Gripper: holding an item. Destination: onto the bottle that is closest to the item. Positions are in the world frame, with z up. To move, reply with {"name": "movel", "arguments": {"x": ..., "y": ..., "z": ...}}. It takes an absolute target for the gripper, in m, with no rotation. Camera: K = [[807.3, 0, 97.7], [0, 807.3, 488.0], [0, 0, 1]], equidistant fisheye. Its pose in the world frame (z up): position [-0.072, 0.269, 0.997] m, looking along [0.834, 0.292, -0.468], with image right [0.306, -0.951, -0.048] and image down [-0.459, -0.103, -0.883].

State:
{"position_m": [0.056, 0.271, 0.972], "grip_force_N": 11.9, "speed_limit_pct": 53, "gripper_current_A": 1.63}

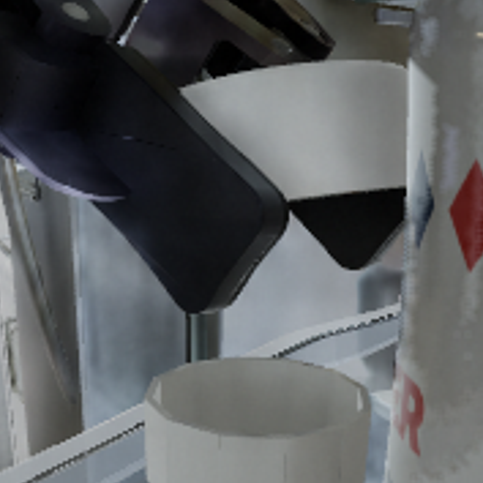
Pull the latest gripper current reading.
1.63 A
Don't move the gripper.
{"name": "movel", "arguments": {"x": 0.056, "y": 0.271, "z": 0.972}}
